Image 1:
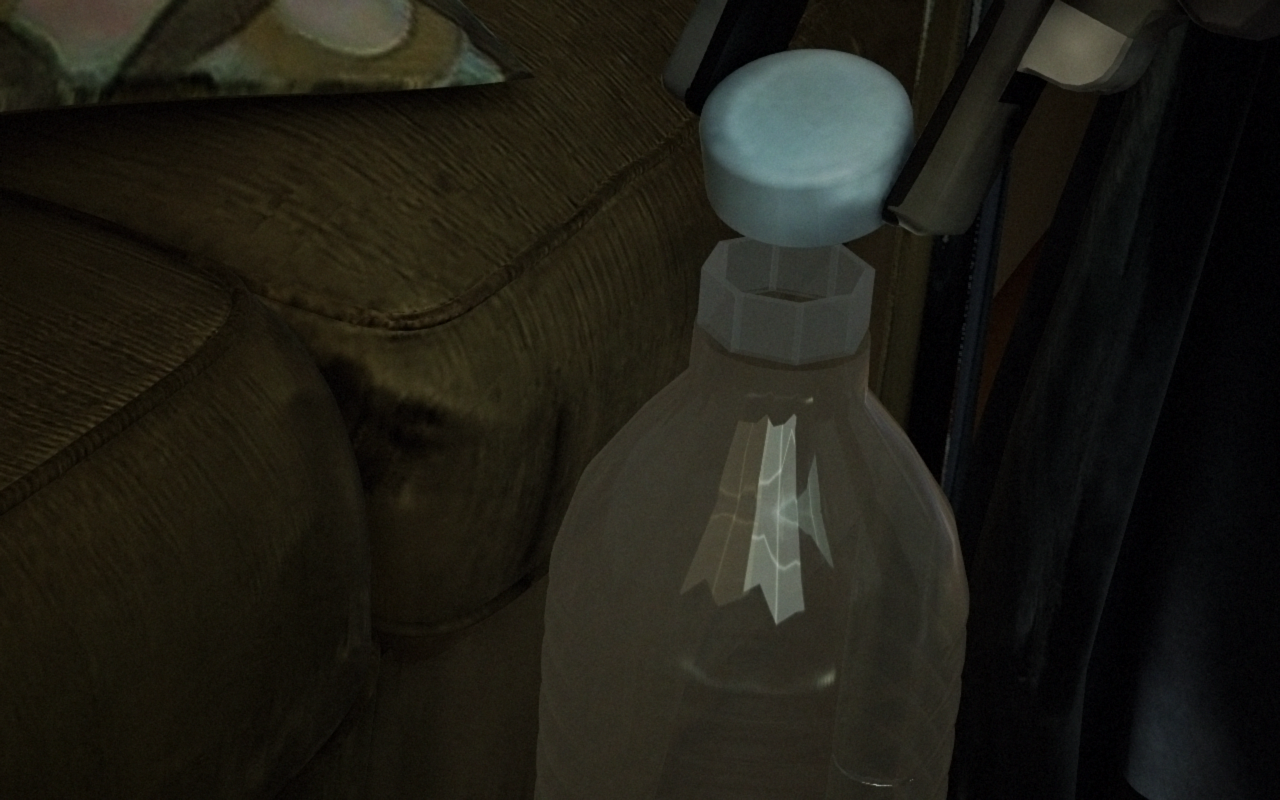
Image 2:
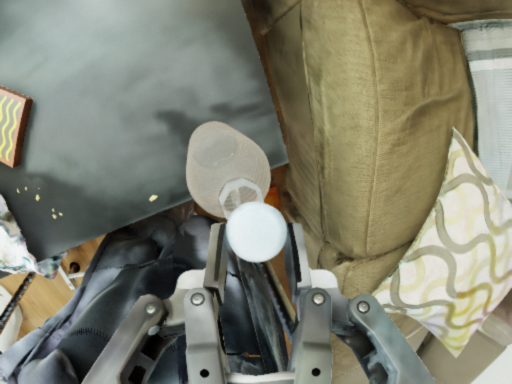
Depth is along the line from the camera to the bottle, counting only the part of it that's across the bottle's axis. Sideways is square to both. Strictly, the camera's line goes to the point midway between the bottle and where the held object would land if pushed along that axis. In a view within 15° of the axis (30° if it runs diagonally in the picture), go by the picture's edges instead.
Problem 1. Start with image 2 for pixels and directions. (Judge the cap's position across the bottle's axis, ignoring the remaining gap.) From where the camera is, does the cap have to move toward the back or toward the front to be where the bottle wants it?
front
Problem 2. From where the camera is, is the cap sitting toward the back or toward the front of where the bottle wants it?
back
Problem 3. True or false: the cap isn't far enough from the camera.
False
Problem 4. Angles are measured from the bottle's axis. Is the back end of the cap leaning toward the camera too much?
Yes
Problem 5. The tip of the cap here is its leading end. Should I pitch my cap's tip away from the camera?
No.
